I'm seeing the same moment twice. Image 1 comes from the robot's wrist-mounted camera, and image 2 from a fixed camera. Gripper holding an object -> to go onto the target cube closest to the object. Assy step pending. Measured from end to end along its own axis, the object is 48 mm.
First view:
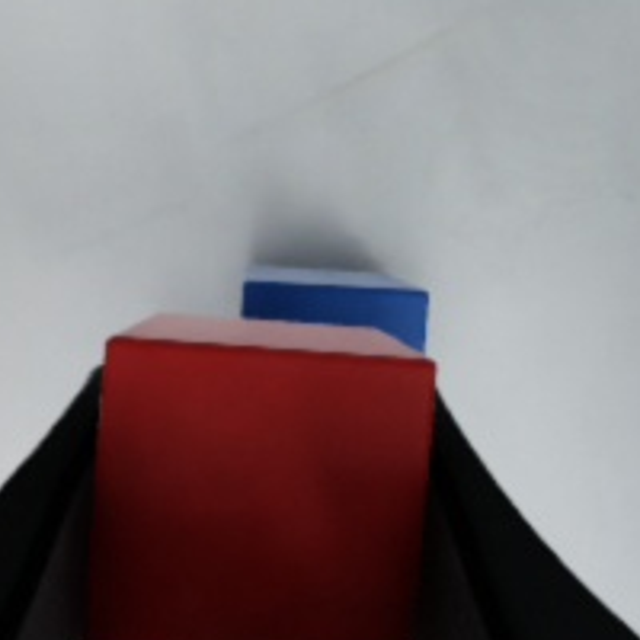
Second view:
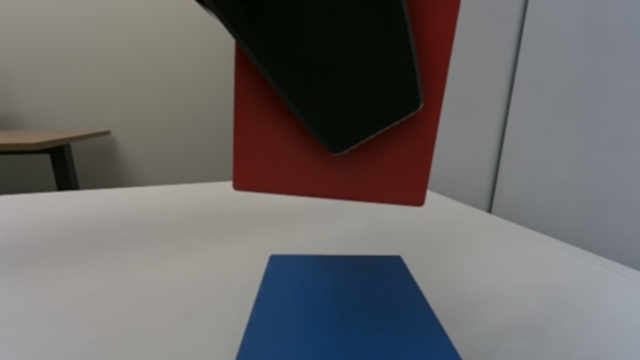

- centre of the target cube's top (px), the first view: [332, 378]
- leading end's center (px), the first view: [260, 426]
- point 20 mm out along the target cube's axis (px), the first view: [342, 399]
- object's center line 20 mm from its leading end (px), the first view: [261, 452]
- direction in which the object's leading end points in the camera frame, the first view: [-0.09, -0.04, 0.99]
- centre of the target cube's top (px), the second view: [341, 296]
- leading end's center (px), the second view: [327, 178]
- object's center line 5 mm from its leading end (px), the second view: [328, 163]
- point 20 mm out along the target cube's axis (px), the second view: [344, 230]
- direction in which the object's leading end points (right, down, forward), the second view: [-0.09, 0.97, 0.22]
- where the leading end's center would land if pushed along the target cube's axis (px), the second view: [325, 260]
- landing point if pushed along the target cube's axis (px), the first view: [258, 390]
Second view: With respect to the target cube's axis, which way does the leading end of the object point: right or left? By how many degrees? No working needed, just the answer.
4.1 degrees left
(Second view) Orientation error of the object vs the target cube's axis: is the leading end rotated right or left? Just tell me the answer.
left
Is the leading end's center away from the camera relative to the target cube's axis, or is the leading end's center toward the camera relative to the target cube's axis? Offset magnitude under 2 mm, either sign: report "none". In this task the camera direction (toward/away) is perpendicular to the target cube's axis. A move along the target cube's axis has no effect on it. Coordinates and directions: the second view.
away
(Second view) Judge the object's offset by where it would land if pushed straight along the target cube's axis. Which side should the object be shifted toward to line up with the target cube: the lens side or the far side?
the lens side
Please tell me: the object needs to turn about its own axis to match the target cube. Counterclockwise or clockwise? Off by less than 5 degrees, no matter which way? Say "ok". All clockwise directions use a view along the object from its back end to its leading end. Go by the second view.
ok
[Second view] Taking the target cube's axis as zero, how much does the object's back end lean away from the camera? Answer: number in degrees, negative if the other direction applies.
1.4
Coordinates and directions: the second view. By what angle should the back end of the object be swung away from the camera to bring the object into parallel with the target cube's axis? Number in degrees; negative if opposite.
-1.4
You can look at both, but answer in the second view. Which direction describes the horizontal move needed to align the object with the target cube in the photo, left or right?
Right
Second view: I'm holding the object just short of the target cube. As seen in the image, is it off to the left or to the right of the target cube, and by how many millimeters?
To the left, 5.4 mm
